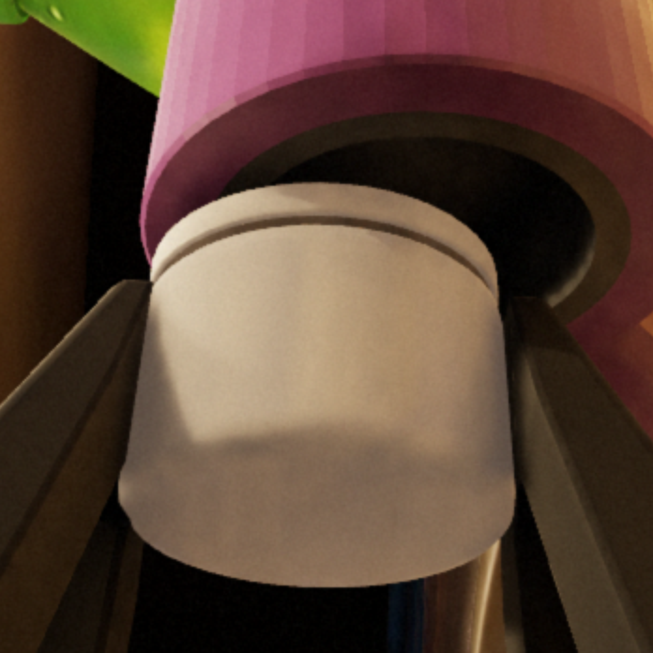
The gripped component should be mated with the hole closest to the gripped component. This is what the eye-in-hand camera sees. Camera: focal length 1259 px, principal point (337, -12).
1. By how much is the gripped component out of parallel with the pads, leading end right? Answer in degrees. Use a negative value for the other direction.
-1

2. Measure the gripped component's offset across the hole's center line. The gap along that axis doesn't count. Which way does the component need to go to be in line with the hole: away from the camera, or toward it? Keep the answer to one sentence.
It needs to go toward the camera.

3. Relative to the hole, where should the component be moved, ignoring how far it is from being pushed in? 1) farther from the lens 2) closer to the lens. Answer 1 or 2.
2

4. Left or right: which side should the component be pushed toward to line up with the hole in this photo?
right

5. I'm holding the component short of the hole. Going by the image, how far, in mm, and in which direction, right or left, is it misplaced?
8 mm, left

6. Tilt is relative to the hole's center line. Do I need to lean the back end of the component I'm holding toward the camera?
Yes.

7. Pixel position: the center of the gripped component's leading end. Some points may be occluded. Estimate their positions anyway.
(324, 279)

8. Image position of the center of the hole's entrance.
(417, 250)

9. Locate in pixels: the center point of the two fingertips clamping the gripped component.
(330, 341)

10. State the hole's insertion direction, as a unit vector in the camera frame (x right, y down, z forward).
[0.02, -0.69, 0.73]

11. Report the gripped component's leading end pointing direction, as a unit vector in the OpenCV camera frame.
[0.02, -0.72, 0.69]

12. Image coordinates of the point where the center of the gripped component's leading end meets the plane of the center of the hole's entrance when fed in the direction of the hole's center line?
(324, 257)
